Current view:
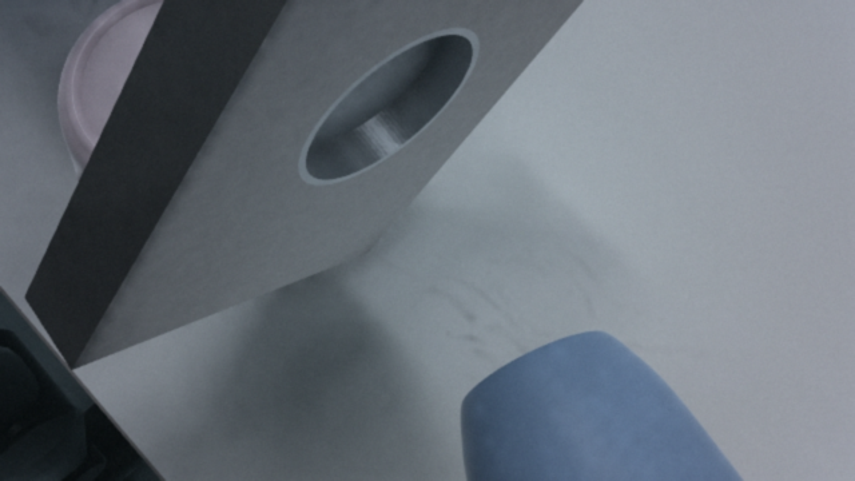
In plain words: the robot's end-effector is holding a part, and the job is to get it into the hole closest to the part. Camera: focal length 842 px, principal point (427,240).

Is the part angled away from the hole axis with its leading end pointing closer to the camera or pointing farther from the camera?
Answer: Farther

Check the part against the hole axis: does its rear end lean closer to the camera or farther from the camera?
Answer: Closer

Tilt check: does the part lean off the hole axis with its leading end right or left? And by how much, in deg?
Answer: 11.0 degrees right

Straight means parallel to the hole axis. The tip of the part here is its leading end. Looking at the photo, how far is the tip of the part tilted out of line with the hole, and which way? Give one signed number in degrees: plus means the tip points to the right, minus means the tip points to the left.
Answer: 11.0°

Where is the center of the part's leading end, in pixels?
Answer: (535,373)

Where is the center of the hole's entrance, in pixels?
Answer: (391,111)

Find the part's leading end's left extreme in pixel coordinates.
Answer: (461,411)

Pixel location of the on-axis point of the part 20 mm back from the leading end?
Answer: (568,438)

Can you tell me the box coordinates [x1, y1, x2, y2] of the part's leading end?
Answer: [458, 328, 612, 413]

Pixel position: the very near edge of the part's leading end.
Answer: (522,353)

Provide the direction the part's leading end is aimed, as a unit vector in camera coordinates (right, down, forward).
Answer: [-0.39, -0.81, 0.43]

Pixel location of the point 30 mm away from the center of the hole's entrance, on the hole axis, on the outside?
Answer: (452,186)

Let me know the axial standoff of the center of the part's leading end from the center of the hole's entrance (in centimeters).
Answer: 8.64

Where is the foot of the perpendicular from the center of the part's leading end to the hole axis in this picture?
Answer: (577,339)

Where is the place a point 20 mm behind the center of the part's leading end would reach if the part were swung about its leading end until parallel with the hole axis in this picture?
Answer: (582,431)

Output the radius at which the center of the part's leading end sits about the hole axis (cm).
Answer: 1.50
